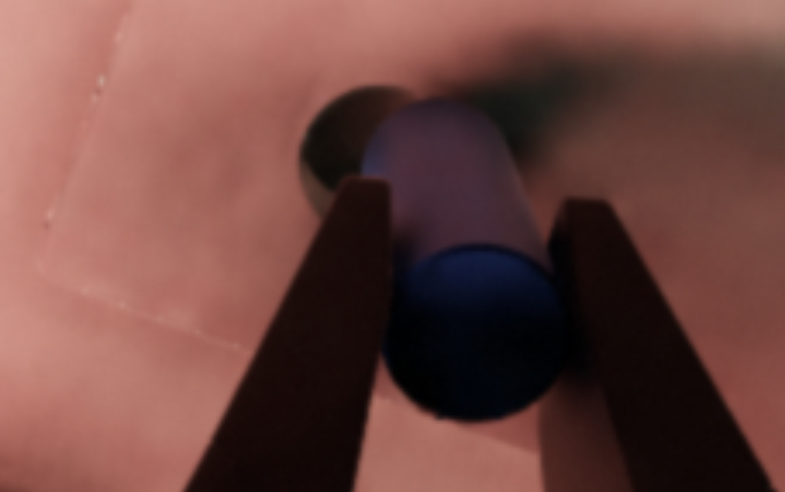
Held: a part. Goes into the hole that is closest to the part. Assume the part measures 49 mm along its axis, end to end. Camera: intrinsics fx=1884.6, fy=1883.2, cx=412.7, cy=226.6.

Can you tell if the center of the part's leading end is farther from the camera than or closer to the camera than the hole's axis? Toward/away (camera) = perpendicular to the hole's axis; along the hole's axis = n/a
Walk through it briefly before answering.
Leading end at [436, 168], hole at [380, 164]
Gap along the axis ≈ 1.5 mm
Pushed straight in, it lands at [435, 164]
Its miss has a component of 12.6 px farther from the camera
Scale that way ≈ 9.0 px/mm
Offset = 12.6 / 9.0 = 1.4 mm
=> farther
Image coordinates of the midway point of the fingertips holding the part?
[452, 221]
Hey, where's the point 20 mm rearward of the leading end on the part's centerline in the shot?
[450, 225]
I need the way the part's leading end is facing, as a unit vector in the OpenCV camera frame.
[-0.06, -0.31, 0.95]
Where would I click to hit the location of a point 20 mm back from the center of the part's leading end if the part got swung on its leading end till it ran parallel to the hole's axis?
[452, 224]
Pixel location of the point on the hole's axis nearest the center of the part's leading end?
[381, 168]
